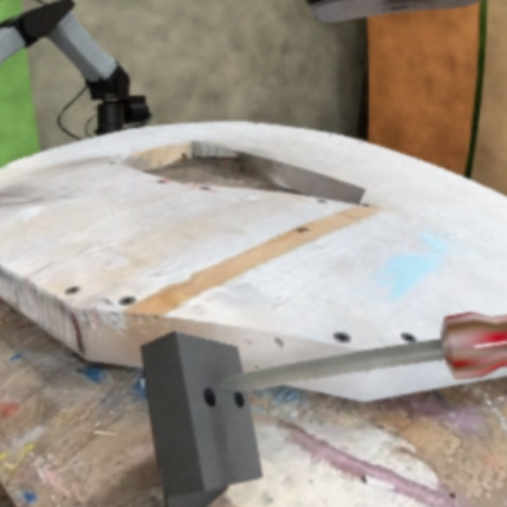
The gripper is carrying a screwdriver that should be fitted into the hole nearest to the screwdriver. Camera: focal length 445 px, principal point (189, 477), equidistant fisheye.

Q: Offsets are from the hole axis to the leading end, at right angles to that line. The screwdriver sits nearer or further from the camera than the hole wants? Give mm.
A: Further, 2.7 mm.
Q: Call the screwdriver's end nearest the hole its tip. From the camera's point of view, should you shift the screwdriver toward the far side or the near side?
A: The near side
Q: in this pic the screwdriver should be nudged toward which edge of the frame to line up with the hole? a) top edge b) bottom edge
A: b
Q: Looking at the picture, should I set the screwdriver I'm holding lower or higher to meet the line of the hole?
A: lower
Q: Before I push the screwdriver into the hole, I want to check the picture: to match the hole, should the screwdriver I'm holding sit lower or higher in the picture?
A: lower
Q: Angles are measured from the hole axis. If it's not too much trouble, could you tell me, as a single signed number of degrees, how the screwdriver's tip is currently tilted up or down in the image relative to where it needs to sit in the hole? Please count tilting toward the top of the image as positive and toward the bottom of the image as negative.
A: +5°
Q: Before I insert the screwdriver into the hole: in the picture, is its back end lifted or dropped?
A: Dropped
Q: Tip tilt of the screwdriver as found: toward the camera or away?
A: As found, the tip is tilted 5° toward the camera.
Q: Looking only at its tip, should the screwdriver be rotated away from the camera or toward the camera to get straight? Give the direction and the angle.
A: Away from the camera, 5°
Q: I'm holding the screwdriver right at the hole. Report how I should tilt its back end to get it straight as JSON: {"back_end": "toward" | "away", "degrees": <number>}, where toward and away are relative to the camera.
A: {"back_end": "toward", "degrees": 5}
